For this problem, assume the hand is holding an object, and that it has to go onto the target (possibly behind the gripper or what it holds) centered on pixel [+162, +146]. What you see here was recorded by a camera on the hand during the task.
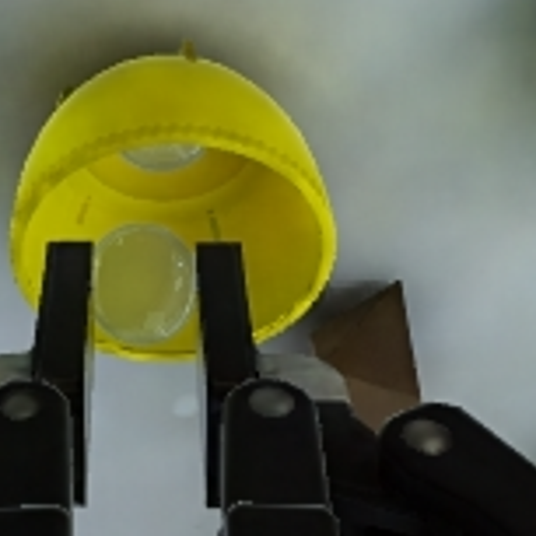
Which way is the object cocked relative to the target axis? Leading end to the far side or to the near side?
far side
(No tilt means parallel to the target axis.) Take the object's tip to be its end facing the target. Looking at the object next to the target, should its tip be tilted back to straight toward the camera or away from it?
Its tip should be tilted back toward the camera.
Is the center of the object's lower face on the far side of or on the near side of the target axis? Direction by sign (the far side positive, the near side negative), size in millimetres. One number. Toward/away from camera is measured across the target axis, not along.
-7
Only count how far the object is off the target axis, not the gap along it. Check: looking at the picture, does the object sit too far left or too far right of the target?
Too far left
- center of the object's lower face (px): (140, 278)
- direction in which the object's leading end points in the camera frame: [-0.01, -0.17, 0.99]
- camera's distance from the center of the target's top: 24.4 cm
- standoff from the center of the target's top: 40 mm
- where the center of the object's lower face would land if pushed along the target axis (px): (136, 121)
